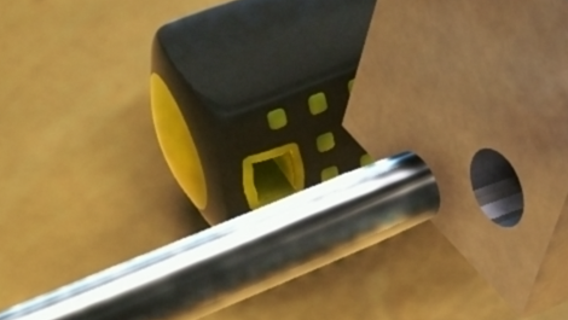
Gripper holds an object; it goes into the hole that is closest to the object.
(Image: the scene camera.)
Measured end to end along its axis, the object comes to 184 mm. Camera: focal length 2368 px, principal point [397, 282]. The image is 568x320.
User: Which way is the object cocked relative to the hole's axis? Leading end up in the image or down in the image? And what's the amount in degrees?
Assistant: Up, 2 deg

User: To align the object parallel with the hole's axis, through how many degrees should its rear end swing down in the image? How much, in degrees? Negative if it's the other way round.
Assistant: -2

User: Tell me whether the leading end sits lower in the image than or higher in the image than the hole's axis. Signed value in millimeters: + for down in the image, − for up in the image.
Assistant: -3.3

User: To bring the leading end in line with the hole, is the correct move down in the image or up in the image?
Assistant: Down

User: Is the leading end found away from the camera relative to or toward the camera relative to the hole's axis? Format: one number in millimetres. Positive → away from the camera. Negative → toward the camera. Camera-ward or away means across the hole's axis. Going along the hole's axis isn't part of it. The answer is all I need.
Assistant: 1.8

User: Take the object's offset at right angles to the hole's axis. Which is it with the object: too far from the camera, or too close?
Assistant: Too far from the camera, 1.8 mm.

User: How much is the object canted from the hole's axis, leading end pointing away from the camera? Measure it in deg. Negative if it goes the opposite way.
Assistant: -4

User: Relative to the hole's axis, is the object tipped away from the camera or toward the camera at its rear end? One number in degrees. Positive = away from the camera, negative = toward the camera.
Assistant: 4
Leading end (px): [418, 184]
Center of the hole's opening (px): [496, 187]
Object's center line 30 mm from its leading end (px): [190, 274]
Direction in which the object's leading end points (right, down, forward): [0.80, -0.33, 0.50]

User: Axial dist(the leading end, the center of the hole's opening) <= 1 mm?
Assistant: No
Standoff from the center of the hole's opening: 8.8 mm
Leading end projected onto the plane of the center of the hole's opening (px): [478, 163]
